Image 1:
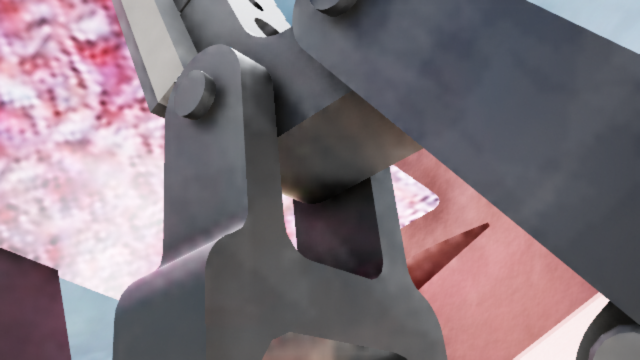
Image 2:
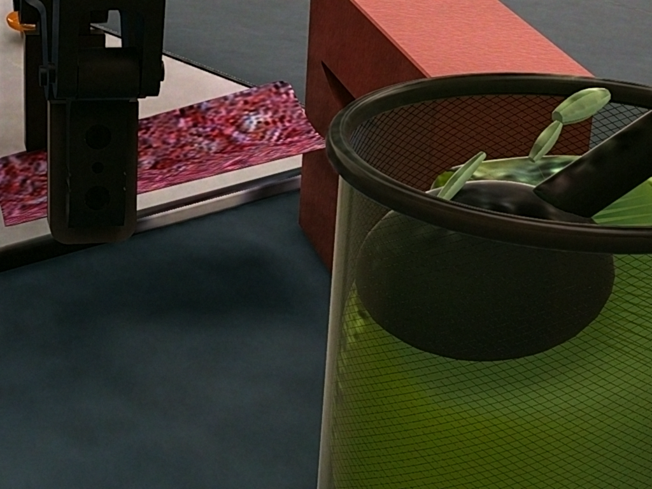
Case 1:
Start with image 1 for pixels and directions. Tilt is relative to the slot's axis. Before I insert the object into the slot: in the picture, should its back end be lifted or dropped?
Dropped
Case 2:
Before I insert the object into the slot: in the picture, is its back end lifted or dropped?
Lifted
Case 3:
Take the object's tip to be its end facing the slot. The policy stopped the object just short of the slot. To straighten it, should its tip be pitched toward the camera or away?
Its tip should be pitched away from the camera.
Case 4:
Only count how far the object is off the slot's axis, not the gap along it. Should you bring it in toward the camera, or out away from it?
In toward the camera
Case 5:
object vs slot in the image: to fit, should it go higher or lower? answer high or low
low
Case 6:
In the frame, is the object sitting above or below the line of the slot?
Above
